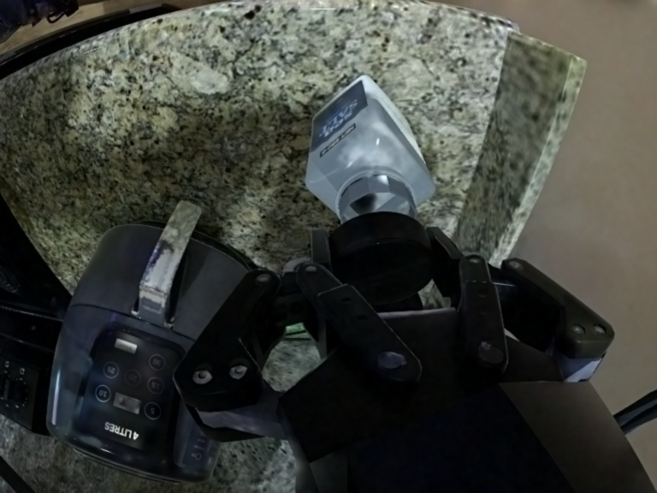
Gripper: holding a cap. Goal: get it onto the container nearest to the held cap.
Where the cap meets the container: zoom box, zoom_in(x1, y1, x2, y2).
zoom_in(280, 100, 480, 300)
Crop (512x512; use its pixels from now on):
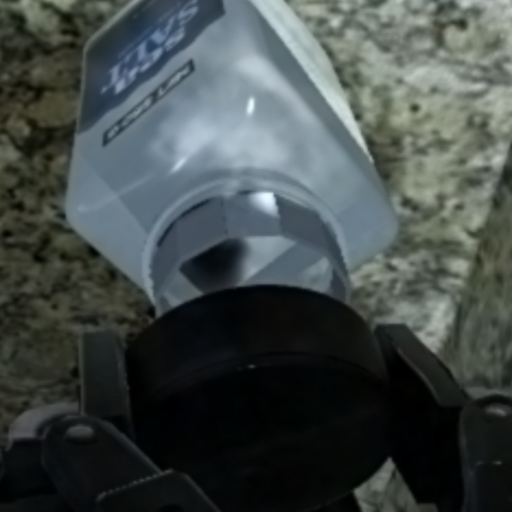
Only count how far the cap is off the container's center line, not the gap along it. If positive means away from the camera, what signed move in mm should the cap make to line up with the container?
+13 mm
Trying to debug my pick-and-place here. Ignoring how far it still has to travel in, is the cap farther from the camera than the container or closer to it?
Closer
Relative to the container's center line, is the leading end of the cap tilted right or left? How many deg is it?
Left, 2 degrees
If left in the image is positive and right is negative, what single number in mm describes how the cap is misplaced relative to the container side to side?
+3 mm
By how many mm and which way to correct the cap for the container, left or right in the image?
3 mm right
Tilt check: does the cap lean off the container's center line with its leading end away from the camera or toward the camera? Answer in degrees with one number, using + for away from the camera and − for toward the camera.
-6
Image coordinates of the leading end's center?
(249, 378)
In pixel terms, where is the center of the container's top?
(254, 312)
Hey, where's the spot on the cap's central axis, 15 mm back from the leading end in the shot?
(260, 439)
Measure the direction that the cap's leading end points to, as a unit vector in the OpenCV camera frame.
[-0.04, -0.78, 0.62]
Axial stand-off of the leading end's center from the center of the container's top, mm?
34 mm
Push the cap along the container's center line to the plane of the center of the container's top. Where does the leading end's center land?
(235, 274)
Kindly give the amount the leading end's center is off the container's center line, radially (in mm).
13 mm
